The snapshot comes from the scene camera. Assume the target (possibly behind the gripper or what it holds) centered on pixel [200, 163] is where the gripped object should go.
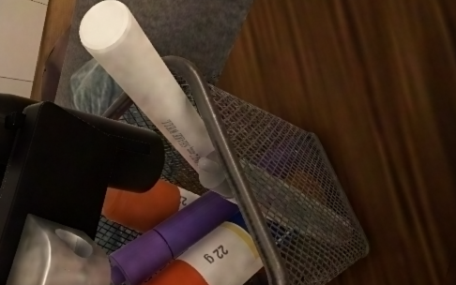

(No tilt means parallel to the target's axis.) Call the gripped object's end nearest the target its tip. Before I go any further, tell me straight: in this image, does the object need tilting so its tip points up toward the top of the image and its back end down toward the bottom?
Yes
